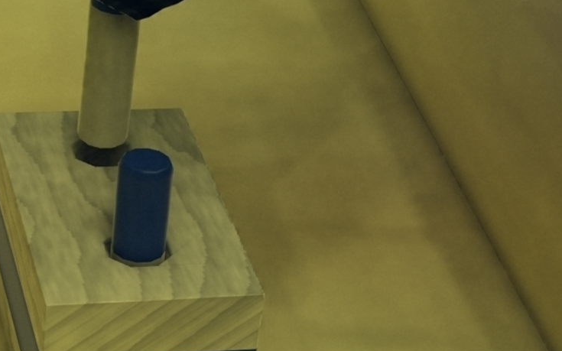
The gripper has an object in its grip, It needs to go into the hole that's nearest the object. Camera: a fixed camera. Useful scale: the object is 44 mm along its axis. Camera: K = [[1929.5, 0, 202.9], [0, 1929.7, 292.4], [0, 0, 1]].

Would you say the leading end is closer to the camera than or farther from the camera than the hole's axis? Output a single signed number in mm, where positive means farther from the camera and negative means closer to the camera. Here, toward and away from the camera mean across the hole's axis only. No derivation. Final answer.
0

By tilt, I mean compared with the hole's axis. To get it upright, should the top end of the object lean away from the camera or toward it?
away

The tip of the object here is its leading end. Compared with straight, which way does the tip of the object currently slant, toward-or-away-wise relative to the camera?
Away from the camera

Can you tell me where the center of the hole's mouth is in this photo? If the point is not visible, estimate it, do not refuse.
(102, 150)

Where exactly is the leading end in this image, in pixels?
(102, 135)

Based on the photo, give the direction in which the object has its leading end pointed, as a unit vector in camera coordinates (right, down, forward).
[-0.12, 0.79, 0.60]

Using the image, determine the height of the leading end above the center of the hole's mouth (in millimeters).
3 mm

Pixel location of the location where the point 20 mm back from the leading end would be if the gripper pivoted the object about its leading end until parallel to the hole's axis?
(110, 34)

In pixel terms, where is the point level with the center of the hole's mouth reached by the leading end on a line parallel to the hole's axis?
(101, 149)
